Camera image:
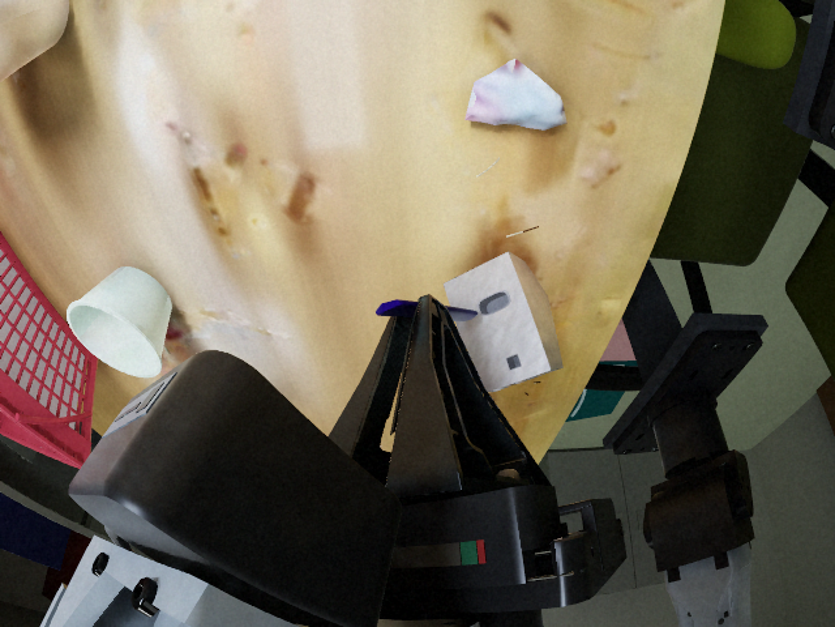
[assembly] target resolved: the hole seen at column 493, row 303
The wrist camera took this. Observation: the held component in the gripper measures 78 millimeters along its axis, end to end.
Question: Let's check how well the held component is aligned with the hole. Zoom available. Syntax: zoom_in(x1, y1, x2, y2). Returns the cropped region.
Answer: zoom_in(410, 230, 550, 370)
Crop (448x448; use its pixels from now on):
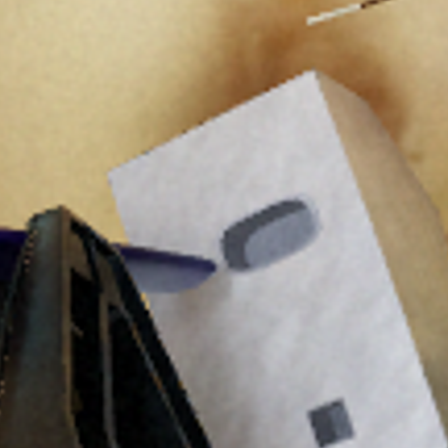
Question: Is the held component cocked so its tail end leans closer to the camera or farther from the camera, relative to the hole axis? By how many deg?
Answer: Closer, 4°
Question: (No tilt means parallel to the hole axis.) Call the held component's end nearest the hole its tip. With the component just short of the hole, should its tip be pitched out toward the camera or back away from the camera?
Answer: Out toward the camera
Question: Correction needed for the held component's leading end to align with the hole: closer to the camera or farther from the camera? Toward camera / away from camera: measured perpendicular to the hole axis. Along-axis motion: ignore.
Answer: Closer
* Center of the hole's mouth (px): (267, 235)
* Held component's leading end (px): (195, 277)
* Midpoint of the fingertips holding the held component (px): (24, 265)
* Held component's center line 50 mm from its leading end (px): (46, 260)
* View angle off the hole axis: 23°
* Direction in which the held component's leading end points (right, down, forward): [0.49, 0.05, 0.87]
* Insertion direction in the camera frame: [0.55, 0.08, 0.83]
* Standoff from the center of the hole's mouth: 6.1 mm
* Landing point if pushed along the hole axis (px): (211, 280)
